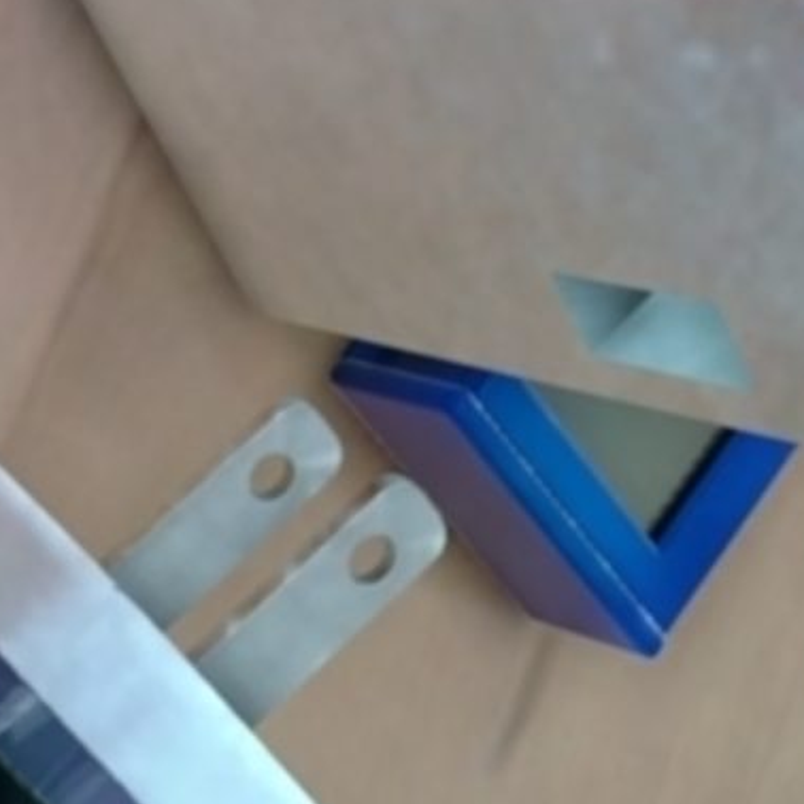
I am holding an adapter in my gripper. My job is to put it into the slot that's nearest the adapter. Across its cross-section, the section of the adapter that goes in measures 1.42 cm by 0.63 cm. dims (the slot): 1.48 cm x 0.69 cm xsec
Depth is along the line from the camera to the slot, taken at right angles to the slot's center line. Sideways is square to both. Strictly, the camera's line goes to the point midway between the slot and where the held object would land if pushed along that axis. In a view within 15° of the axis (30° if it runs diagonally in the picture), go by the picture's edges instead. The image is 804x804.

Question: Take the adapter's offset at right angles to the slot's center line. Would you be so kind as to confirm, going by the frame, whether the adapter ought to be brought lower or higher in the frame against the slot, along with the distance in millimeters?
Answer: Lower, 6.1 mm
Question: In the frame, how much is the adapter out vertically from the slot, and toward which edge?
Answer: 6.1 mm, toward the top edge
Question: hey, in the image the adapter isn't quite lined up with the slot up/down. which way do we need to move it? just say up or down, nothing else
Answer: down
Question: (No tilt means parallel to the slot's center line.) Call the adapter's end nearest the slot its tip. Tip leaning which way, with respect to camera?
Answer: Toward the camera.
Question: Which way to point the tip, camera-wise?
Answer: Away from the camera.
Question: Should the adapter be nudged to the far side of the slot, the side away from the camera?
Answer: No
